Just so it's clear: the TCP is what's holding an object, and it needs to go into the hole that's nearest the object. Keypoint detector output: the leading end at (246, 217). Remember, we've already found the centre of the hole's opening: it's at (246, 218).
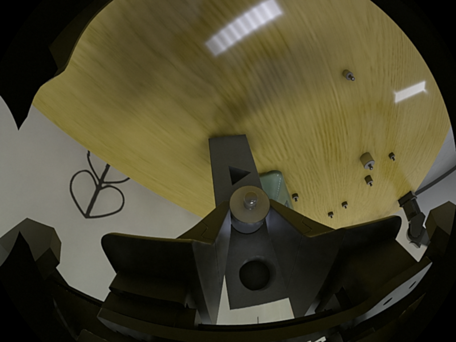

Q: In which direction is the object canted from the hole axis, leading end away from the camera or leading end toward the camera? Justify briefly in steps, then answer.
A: Leading end at (246, 217)
30 mm back along its center line: (250, 201)
If it were straight, that would be at (250, 195)
The difference has a component of 5.4 px toward the camera
At about 1.61 px/mm, that's 5.4 / 1.61 = 3.4 mm
Its back end leans asin(3.4 / 30) = 7° that way, so its leading end points away from the camera
=> away
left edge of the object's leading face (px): (230, 214)
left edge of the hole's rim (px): (230, 215)
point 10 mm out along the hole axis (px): (247, 212)
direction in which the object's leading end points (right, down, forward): [0.04, 0.52, 0.85]
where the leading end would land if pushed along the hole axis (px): (246, 221)
